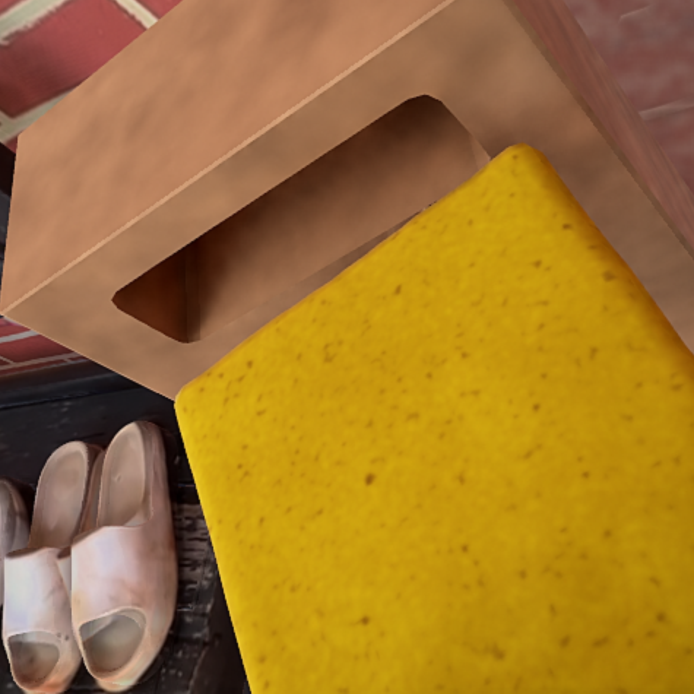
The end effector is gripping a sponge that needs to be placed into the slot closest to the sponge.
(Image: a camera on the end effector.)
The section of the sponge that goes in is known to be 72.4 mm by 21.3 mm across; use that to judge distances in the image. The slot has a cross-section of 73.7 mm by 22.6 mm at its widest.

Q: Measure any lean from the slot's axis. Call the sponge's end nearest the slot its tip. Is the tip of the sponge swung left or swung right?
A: It's swung left.
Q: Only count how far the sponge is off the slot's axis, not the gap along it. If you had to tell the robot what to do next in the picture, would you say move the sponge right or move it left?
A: I'd say move it left.
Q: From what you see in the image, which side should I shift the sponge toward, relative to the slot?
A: The left
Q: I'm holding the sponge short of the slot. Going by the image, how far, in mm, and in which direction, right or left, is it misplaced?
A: 11 mm, right
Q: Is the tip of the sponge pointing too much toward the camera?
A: No
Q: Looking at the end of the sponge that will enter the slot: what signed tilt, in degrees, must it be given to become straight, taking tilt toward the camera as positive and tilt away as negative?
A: 4°
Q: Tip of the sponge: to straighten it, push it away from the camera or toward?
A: Toward
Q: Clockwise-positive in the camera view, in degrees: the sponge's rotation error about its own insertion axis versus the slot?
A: 5°
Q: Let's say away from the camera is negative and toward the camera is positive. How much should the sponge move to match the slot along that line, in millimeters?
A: -3 mm
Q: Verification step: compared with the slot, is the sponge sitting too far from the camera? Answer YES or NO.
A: NO
